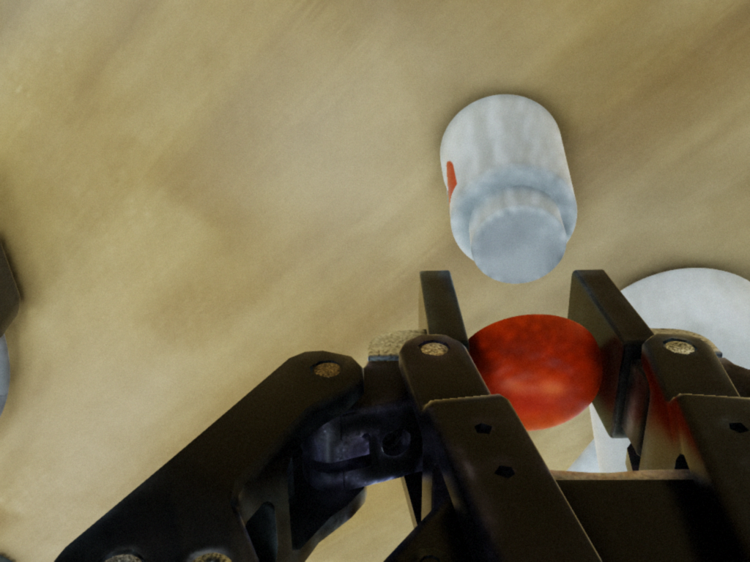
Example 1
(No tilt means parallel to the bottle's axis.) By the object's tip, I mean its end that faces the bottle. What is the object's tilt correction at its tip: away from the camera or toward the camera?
The tip needs 9° away from the camera.
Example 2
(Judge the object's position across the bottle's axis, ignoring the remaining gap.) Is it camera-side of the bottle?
No.
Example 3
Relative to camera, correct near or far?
Near
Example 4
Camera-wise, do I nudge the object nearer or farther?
nearer
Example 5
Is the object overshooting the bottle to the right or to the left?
left
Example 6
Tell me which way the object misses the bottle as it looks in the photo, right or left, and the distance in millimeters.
Left, 2.8 millimeters
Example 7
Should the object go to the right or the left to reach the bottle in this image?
The right
